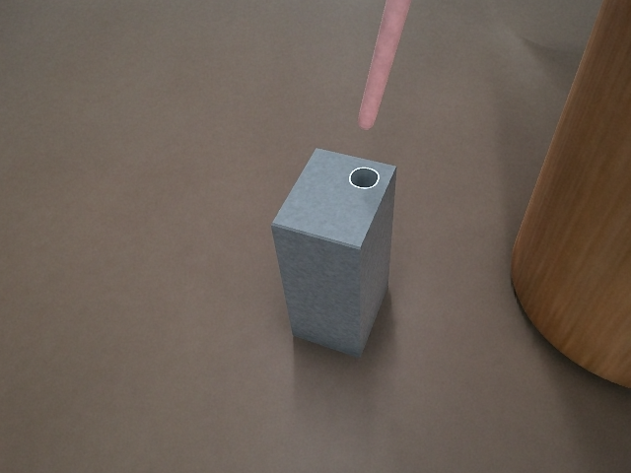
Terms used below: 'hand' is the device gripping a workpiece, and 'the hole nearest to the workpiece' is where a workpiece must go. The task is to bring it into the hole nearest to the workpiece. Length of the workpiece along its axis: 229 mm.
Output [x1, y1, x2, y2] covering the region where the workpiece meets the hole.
[290, 0, 490, 200]
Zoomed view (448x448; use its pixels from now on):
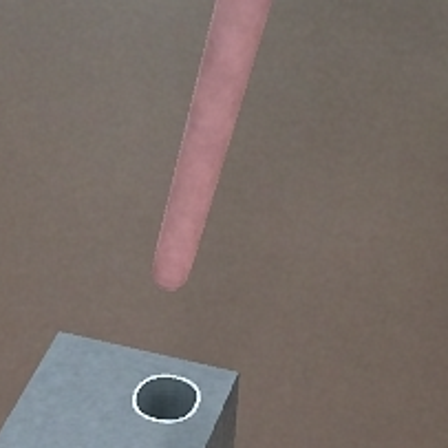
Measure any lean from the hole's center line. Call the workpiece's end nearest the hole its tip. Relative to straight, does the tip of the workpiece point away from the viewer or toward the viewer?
toward
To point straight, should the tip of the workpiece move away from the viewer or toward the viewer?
away
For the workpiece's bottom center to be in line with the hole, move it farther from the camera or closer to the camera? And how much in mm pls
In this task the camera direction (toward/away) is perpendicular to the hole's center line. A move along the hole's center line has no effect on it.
0.1 mm farther
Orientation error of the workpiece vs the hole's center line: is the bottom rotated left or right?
left
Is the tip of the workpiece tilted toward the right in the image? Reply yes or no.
no
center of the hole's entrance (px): (166, 398)
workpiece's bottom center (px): (166, 287)
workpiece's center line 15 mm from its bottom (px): (198, 166)
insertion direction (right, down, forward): [0.06, 0.63, 0.78]
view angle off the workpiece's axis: 55°
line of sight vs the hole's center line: 45°
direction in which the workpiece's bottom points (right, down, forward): [-0.15, 0.66, 0.74]
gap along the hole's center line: 17.2 mm
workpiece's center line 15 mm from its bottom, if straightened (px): (167, 169)
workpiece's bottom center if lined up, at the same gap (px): (167, 286)
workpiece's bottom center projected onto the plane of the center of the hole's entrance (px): (165, 399)
